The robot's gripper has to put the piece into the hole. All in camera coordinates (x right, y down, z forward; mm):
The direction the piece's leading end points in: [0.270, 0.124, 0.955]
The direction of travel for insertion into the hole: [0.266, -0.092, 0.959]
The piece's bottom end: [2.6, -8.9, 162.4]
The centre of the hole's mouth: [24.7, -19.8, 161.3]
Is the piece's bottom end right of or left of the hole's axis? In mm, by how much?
left, 21 mm
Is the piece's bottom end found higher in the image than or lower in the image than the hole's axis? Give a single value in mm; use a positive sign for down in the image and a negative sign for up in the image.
11
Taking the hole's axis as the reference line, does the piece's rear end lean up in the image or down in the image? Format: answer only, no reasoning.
up
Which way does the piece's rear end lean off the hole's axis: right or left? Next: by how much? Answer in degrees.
left, 1°
